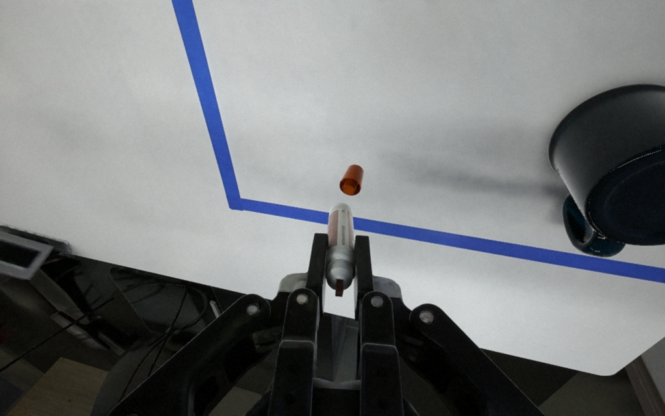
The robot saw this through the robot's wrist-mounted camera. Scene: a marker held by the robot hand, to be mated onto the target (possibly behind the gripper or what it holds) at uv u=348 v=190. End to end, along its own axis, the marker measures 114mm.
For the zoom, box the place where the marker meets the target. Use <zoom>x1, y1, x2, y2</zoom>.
<zoom>290, 180, 390, 280</zoom>
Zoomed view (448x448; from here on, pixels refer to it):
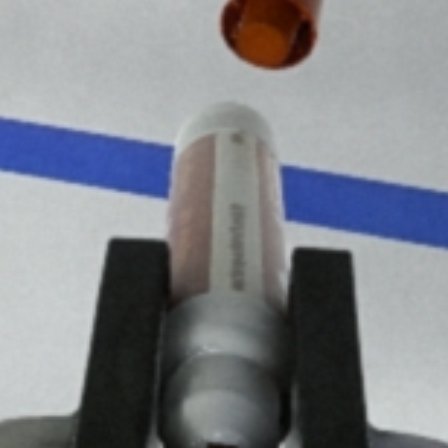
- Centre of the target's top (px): (261,47)
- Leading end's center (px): (226,151)
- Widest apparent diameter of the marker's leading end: 104 px
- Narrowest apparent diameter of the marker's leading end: 98 px
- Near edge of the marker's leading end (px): (241,103)
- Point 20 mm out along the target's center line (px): (236,116)
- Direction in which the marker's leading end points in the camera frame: [0.03, -0.28, 0.96]
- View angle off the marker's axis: 17°
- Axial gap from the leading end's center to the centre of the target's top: 2.52 cm
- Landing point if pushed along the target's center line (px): (258,62)
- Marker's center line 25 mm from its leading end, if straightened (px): (189,254)
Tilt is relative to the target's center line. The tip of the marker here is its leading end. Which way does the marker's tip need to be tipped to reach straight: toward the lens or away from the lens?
Toward the lens, by 27°.
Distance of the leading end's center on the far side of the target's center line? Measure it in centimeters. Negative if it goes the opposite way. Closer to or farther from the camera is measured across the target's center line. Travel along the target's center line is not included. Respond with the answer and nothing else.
0.35
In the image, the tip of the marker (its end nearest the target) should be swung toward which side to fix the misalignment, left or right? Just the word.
right
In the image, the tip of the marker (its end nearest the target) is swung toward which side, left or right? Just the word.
left
